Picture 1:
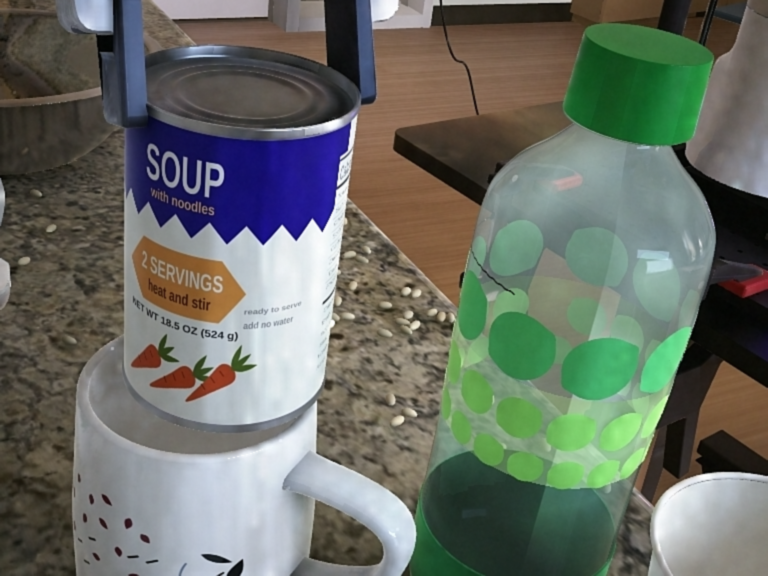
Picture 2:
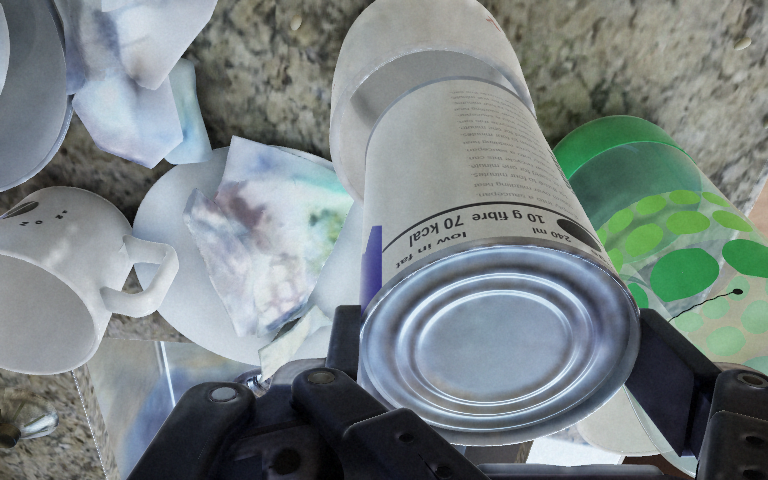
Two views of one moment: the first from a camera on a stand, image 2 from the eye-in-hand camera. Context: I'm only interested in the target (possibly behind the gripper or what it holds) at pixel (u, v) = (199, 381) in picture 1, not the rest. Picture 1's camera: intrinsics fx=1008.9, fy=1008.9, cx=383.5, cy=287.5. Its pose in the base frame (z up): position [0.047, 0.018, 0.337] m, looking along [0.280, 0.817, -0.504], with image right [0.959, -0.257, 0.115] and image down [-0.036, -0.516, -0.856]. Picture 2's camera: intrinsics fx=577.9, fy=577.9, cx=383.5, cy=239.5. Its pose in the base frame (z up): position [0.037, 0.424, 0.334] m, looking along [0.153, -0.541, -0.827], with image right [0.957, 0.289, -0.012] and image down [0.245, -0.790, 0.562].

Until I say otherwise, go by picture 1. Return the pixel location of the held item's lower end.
(225, 369)
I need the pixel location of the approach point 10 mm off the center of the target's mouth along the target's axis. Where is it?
(200, 360)
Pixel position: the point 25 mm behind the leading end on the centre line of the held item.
(229, 313)
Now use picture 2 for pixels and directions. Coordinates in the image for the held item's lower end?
(453, 162)
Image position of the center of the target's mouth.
(433, 146)
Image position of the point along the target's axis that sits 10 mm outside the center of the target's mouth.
(434, 156)
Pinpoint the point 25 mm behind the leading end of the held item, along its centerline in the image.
(460, 192)
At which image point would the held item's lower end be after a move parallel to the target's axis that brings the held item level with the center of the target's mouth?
(452, 155)
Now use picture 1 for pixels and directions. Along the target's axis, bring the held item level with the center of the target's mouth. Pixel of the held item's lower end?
(225, 383)
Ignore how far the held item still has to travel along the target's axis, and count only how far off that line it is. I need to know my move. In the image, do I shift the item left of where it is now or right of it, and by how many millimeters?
Left of it, 9.5 mm
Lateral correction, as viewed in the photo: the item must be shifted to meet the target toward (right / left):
Left
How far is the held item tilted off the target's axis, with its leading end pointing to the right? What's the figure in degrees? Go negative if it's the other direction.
-1
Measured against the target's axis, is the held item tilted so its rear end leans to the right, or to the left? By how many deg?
1 degree right
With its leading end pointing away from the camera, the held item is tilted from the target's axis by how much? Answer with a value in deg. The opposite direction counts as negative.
0
